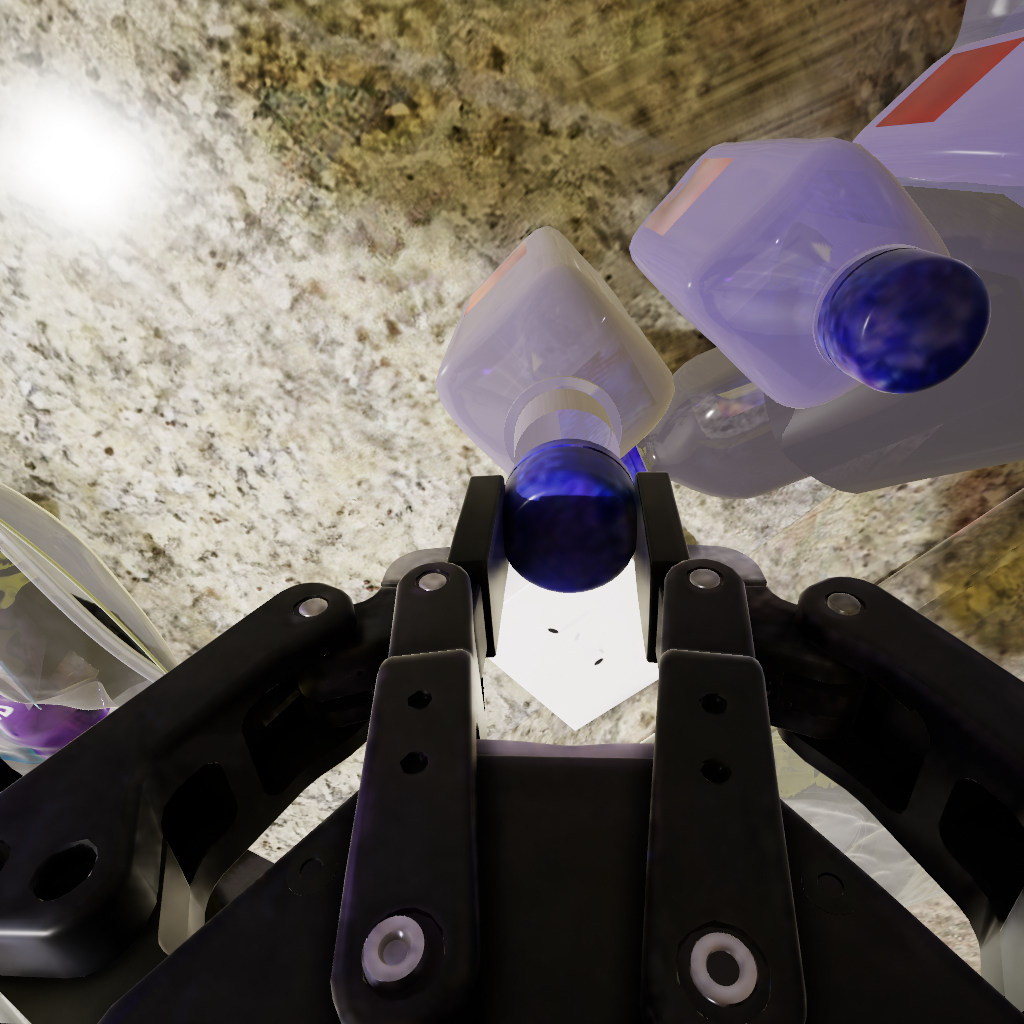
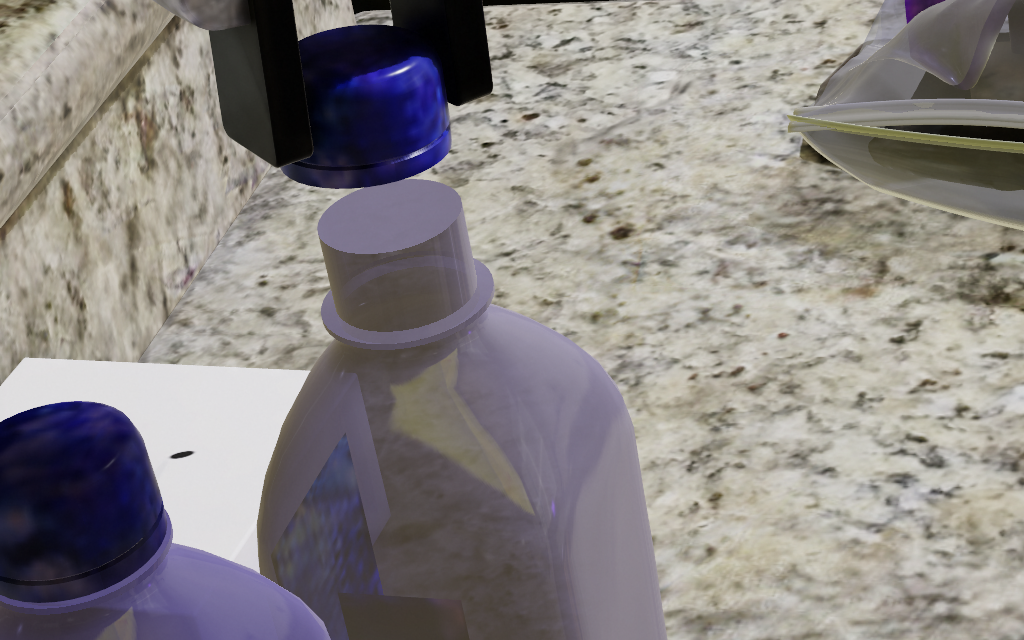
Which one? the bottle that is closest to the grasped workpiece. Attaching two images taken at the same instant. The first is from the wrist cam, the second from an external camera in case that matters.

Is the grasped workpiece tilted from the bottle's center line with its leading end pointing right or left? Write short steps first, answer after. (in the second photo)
Leading end at [365, 151]
10 mm back along its center line: [358, 99]
If it were straight, that would be at [354, 101]
The difference has a component of 4.4 px right
At about 5.75 px/mm, that's 4.4 / 5.75 = 0.8 mm
Its rear end leans asin(0.8 / 10) = 5° that way, so its leading end points left
Final answer: left
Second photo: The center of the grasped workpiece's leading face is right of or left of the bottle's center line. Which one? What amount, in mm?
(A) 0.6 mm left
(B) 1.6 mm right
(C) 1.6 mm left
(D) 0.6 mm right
C
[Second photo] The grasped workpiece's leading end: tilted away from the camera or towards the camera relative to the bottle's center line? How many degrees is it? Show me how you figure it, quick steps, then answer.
If it were straight, the grasped workpiece would be seen about 63° from end-on
It's seen about 67° from end-on
Its rear end leans 67 - 63 = 4° away from the camera, so its leading end points towards the camera
Final answer: towards, 4°
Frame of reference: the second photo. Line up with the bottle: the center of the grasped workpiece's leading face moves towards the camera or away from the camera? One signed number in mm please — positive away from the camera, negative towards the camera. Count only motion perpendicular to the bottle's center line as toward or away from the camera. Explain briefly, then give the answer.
The second photo: leading end at [365, 151], bottle at [389, 215]
The first photo: leading end at [569, 498], bottle at [567, 459]
Let g be the gap along the axis, d the offset away from the second photo's camera, and s the offset to the right in the second photo
s ≈ -1.6 mm
In the second photo it looks 11.8 mm out along the axis: 0.88 g + 0.47 d = 11.8
In the first photo it looks 8.9 mm out along the axis: 0.42 g + 0.77 d - 0.48 s = 8.9
Solving: g = 11.0 mm, d = 4.6 mm
Final answer: -4.6
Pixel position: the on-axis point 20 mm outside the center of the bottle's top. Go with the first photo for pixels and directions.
[574, 497]
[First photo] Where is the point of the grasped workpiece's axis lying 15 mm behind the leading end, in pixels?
[568, 532]
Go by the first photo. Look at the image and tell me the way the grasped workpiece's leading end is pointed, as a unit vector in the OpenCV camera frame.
[0.09, -0.50, 0.86]
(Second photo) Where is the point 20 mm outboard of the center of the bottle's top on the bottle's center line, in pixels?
[366, 115]
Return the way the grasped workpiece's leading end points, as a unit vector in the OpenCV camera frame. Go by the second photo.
[0.11, 0.88, 0.46]
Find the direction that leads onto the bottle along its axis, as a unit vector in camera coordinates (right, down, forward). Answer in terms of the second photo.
[0.17, 0.84, 0.51]
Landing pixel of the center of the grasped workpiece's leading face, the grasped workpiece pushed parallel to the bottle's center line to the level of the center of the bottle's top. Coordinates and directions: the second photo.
[377, 204]
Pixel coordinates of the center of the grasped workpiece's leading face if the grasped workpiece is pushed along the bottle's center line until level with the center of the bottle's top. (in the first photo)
[565, 478]
